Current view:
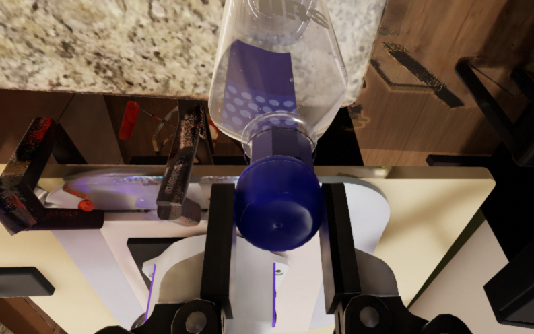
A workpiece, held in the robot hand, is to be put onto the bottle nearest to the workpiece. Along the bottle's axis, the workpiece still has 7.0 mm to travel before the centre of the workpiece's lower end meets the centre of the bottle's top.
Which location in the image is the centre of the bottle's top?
[281, 177]

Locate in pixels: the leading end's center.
[277, 188]

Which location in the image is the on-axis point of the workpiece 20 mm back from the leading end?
[280, 224]

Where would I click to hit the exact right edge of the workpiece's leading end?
[318, 185]

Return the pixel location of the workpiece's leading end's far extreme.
[279, 219]

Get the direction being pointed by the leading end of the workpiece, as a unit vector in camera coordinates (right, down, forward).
[-0.09, -0.51, 0.86]

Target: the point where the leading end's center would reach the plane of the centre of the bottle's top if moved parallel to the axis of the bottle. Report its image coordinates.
[277, 174]

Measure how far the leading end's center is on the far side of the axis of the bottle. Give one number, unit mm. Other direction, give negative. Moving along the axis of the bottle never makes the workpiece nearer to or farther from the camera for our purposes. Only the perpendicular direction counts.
-2.0

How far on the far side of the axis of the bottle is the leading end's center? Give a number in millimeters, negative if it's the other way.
-2.0

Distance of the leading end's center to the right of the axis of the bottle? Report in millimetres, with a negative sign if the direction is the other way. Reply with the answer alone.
-1.6

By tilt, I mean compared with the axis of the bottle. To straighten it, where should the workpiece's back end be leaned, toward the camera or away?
It should be leaned away from the camera.
